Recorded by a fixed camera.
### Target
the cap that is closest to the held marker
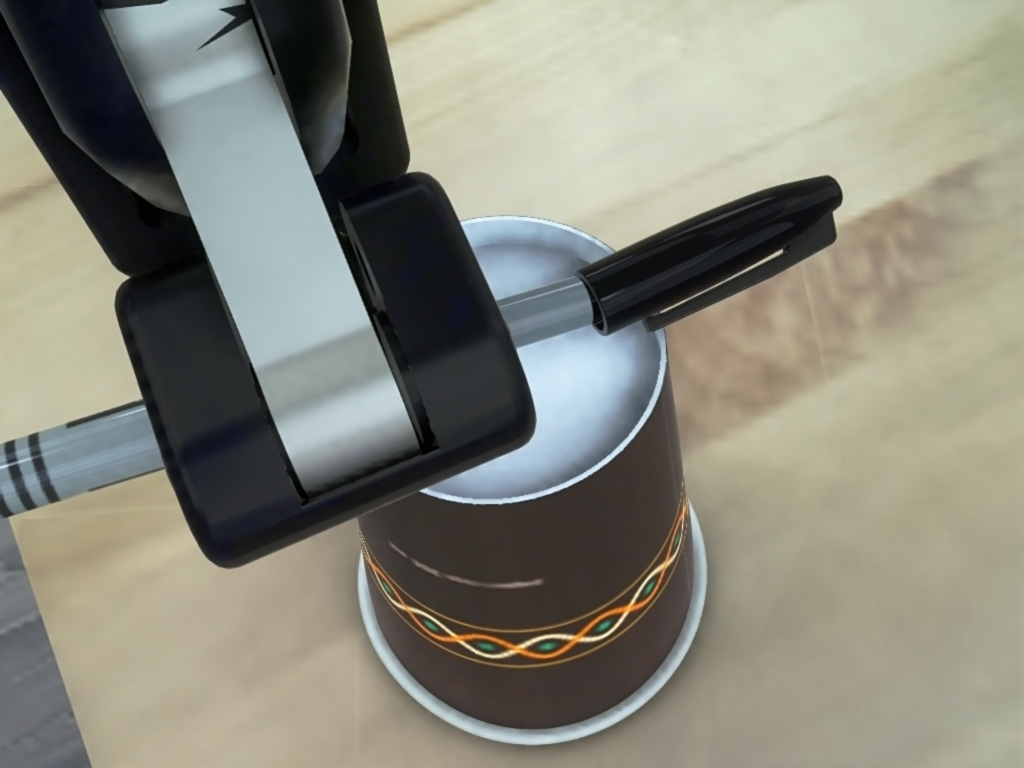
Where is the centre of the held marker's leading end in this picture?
[582, 301]

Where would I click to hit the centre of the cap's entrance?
[590, 304]

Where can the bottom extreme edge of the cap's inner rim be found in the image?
[602, 331]

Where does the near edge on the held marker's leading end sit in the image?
[589, 297]

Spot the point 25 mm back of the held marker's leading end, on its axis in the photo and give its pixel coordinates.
[446, 343]

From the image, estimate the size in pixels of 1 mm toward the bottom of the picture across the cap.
5.7

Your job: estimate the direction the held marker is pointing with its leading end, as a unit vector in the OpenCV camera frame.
[0.92, -0.30, 0.24]

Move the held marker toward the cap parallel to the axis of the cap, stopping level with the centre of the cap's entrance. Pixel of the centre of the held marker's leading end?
[591, 296]

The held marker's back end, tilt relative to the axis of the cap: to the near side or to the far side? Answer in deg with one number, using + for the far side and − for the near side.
-4.1

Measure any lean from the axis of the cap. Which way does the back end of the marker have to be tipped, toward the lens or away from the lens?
Away from the lens

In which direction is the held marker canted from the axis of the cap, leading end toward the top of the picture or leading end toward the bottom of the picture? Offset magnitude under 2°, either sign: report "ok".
Down

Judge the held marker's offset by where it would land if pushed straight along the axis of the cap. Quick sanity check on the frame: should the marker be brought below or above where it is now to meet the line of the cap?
Below
